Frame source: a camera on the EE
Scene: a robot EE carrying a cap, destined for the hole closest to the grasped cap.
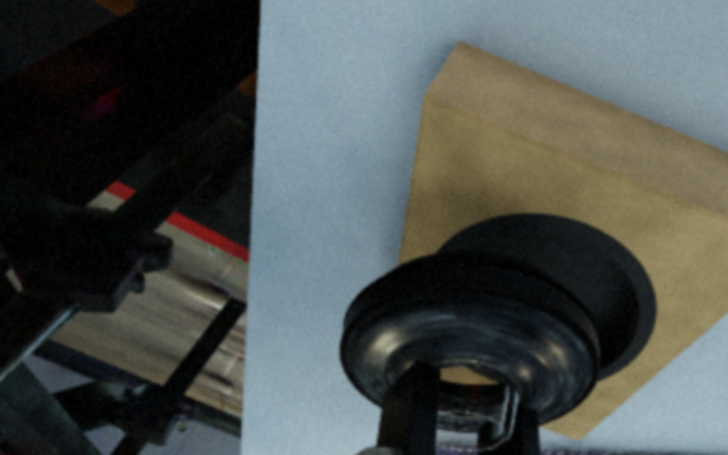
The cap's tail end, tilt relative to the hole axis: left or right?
Right
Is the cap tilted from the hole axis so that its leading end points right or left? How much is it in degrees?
Left, 10°
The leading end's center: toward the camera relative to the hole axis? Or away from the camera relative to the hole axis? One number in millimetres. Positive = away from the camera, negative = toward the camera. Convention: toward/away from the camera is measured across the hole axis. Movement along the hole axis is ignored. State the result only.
-18.3
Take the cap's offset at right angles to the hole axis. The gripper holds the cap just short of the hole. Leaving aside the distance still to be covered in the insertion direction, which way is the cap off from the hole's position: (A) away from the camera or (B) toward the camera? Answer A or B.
B
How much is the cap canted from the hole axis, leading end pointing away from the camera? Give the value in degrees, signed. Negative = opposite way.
-4
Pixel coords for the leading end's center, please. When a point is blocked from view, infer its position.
(470, 338)
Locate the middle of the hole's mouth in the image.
(530, 320)
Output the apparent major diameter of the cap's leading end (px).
223 px
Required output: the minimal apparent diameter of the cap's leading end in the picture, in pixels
142 px
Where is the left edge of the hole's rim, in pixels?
(434, 296)
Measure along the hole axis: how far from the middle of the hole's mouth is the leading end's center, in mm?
32.5 mm
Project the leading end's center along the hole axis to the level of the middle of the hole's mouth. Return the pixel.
(491, 272)
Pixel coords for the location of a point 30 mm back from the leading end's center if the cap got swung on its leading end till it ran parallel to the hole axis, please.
(446, 415)
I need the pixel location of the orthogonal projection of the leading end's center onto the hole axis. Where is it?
(515, 385)
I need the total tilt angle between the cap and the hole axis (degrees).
10°
